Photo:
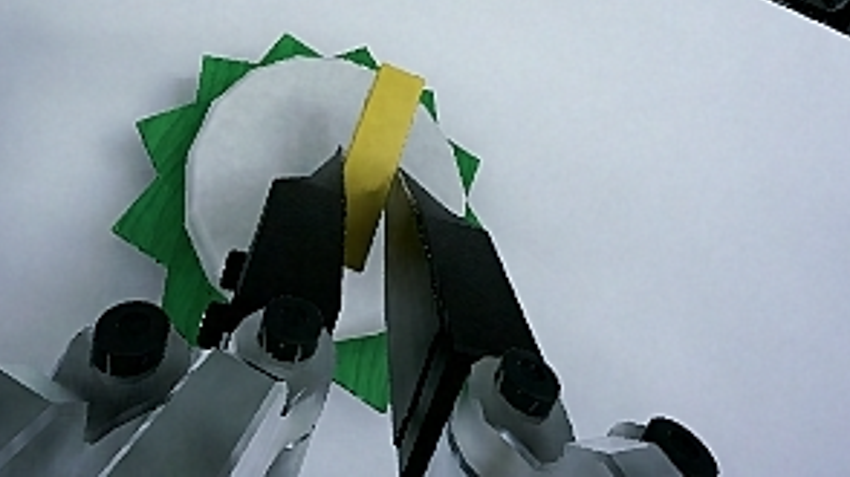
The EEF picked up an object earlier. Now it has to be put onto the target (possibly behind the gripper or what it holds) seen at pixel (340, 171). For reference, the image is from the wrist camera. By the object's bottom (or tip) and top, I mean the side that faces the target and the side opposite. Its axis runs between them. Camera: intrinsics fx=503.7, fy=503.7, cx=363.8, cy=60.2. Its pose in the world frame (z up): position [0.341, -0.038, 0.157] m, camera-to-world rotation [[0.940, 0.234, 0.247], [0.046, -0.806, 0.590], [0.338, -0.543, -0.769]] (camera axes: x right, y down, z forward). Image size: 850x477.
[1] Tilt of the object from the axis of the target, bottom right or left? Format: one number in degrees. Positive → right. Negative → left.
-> 9
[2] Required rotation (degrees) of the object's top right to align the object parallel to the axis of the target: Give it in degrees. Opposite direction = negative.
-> 9
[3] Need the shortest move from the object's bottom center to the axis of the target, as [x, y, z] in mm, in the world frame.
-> [-0.4, 6.6, 0.0]
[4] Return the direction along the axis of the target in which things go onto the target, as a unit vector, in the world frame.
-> [0.00, 0.00, -1.00]
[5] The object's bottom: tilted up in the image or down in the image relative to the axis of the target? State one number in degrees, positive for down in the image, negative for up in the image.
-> -11
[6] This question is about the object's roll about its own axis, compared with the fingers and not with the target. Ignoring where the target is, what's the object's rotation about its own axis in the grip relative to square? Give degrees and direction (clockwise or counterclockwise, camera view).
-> 8° clockwise
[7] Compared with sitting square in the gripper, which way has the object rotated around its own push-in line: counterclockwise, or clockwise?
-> It has rotated clockwise, by 8 degrees.
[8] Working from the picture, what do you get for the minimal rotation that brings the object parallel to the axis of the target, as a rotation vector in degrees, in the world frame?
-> [-12, 8, 0]
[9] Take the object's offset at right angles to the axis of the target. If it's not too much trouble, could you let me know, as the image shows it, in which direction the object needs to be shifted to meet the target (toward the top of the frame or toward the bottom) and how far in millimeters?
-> Toward the top of the frame, 7 mm
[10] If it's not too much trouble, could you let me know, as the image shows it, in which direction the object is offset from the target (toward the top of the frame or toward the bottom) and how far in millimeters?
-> Toward the bottom of the frame, 7 mm
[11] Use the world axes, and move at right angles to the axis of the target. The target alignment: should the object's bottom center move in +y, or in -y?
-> +y
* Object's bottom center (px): (364, 167)
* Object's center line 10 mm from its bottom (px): (373, 158)
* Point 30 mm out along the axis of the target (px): (382, 119)
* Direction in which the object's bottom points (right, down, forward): [-0.18, 0.40, 0.90]
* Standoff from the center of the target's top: 19 mm
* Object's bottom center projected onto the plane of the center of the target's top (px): (340, 195)
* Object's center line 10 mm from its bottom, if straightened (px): (380, 149)
